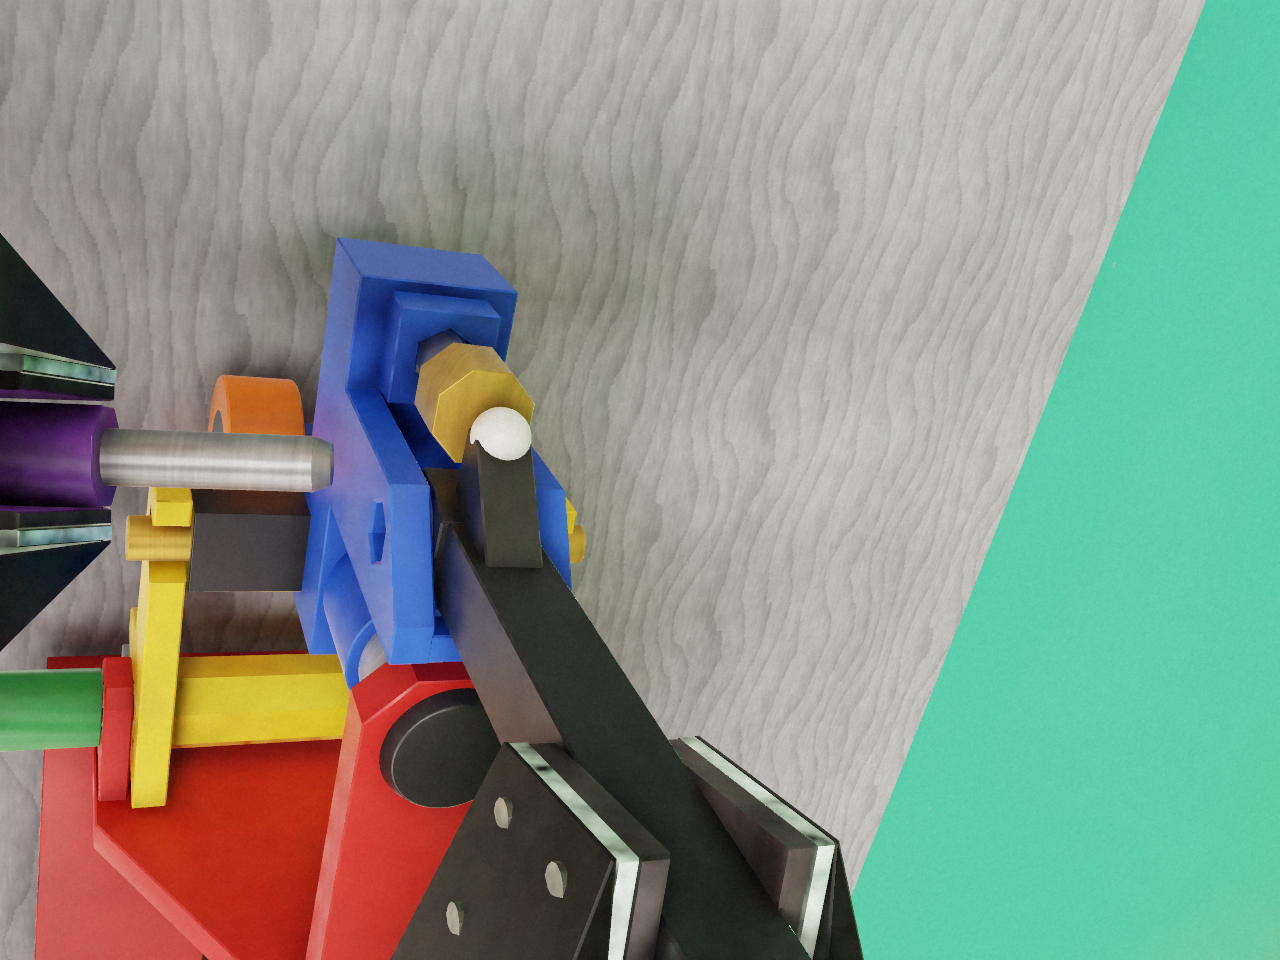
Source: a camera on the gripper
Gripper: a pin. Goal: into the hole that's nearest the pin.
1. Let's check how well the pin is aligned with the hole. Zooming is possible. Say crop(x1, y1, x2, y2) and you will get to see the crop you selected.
crop(130, 340, 440, 650)
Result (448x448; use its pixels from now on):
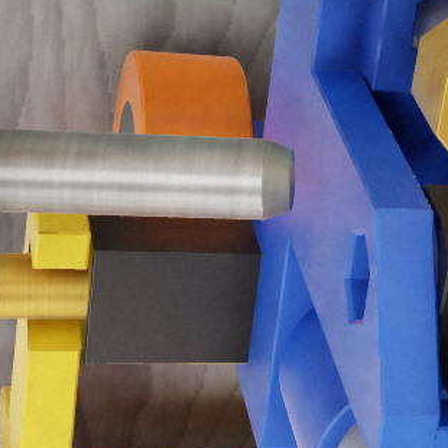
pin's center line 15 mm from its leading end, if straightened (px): (132, 172)
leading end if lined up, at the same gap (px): (295, 275)
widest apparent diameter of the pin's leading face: 73 px
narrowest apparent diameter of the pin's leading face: 6 px
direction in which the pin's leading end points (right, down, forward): [0.99, 0.03, 0.17]
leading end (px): (292, 180)
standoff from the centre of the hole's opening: 6 mm

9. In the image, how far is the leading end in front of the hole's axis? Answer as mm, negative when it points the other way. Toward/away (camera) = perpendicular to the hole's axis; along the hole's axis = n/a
-3

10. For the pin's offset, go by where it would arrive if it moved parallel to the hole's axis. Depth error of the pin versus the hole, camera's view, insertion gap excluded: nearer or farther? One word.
farther

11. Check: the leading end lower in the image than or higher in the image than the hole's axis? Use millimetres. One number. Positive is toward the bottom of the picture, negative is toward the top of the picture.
-9

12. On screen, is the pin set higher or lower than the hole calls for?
higher
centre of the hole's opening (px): (357, 276)
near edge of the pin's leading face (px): (289, 179)

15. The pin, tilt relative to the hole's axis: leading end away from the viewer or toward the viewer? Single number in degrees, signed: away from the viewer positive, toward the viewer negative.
-16

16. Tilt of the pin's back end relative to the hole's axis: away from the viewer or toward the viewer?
away
